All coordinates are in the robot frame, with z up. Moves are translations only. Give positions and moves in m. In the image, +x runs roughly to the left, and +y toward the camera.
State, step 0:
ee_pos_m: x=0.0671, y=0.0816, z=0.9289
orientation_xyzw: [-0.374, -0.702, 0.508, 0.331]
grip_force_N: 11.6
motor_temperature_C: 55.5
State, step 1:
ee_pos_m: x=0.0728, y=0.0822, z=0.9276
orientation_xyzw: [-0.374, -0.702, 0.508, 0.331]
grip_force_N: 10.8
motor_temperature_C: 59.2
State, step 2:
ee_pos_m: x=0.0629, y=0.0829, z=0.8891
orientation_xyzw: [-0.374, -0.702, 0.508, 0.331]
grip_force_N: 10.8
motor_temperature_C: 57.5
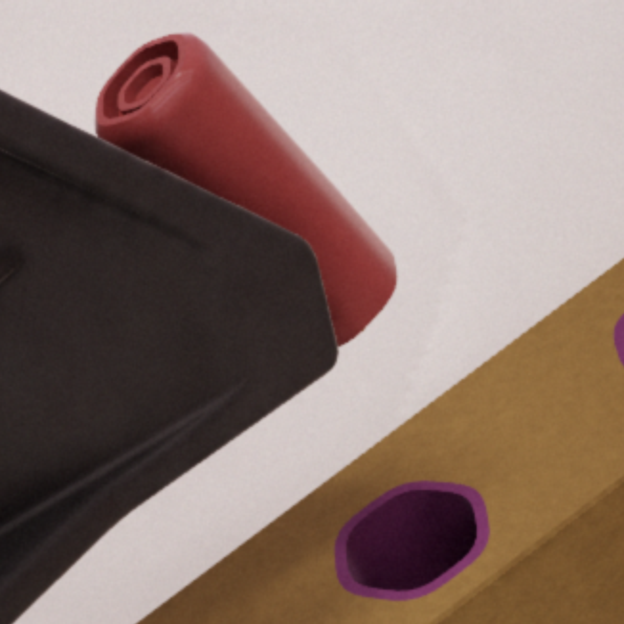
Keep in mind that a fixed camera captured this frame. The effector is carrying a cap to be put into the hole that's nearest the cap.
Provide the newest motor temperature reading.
57.5 C
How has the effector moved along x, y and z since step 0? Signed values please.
x=-0.0042, y=0.0013, z=-0.0398
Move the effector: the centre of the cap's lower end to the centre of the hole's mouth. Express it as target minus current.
x=0.0040, y=0.0016, z=-0.0292
